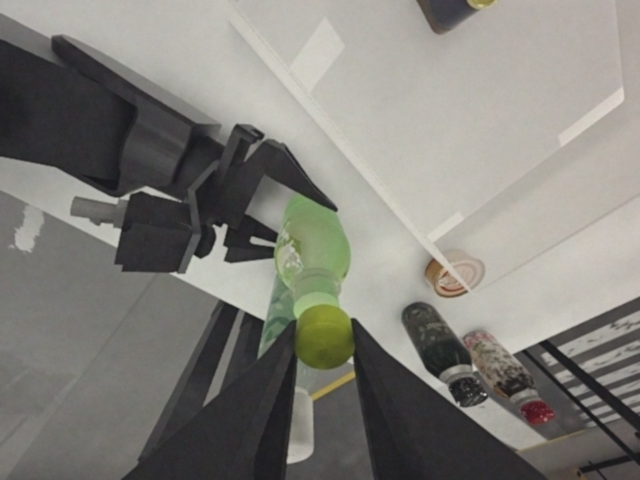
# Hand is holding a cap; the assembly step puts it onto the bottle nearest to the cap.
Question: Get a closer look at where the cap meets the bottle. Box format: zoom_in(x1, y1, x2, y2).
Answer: zoom_in(280, 270, 380, 370)
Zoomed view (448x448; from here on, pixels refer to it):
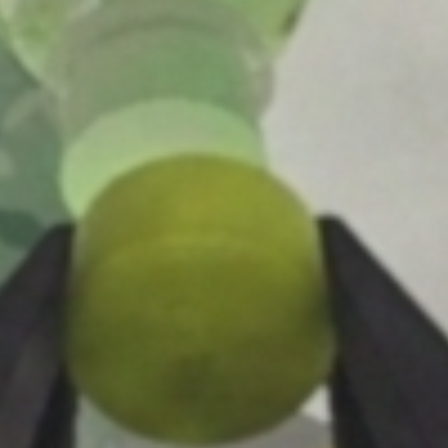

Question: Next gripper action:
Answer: Swing the cap's back end 4° right and 10° to the far side, pivoting on its leading end. Shift the cap 2.9 mm left and 7.8 mm to the near side. Then push it straight on.

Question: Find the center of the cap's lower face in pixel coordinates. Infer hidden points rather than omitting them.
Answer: [197, 256]

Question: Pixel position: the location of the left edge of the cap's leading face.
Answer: [73, 263]

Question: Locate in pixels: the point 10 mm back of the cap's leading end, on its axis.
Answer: [197, 325]

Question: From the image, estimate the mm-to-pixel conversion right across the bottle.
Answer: 8.1

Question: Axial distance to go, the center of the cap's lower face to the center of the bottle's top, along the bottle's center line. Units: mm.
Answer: 5.6 mm

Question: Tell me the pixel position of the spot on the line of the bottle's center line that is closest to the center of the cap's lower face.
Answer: [168, 215]

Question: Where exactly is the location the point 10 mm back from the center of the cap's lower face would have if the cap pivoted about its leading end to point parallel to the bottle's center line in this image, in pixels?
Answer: [205, 335]

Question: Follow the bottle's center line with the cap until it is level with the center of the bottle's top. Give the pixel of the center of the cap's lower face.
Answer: [192, 217]
